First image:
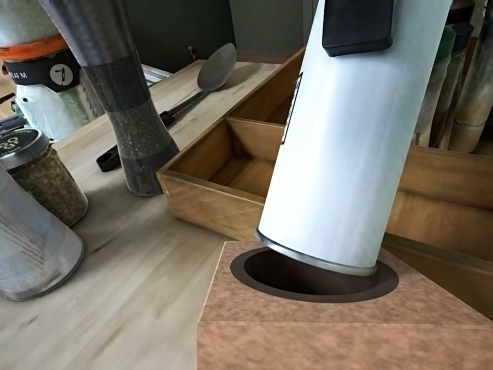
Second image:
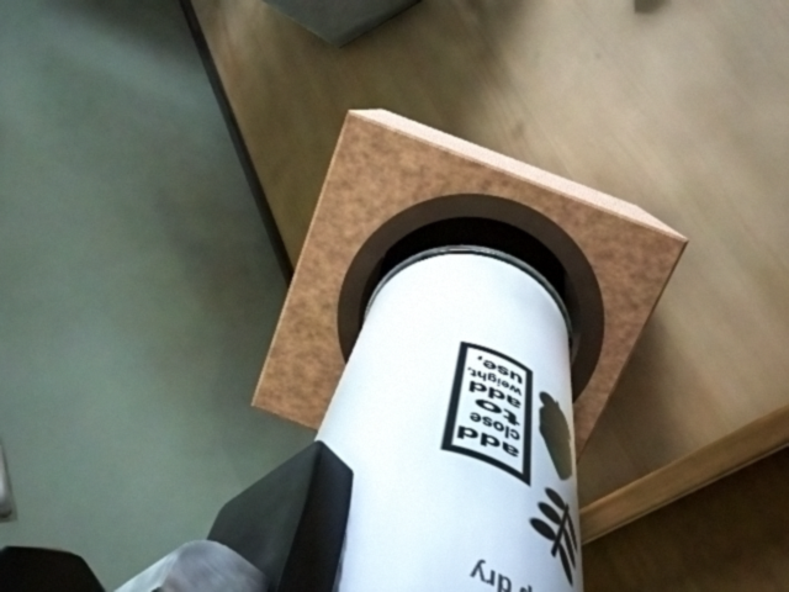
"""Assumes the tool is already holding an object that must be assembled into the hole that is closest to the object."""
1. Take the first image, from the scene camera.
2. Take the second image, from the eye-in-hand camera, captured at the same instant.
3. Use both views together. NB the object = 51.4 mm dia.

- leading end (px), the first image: [312, 250]
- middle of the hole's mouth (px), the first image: [310, 266]
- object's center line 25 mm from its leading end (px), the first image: [328, 193]
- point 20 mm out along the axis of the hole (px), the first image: [311, 220]
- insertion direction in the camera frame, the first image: [-0.01, 1.00, 0.08]
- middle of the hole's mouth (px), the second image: [467, 326]
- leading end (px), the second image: [465, 338]
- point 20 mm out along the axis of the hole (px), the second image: [465, 353]
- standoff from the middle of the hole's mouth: 7.1 mm
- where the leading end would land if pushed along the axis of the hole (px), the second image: [466, 330]
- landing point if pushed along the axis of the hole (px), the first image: [312, 266]
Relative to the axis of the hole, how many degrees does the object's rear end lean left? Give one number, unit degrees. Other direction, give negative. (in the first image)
-14
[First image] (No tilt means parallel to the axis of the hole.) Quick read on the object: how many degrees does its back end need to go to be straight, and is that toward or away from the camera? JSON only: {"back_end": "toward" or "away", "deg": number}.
{"back_end": "toward", "deg": 4}
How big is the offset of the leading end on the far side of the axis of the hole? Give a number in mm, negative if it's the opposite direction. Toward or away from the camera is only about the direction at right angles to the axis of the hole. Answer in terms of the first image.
+0.2
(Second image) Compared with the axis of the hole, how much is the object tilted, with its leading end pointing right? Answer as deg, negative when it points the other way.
+3
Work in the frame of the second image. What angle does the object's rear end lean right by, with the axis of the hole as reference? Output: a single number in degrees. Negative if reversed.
-3
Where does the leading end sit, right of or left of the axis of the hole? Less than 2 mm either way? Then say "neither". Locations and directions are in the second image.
neither
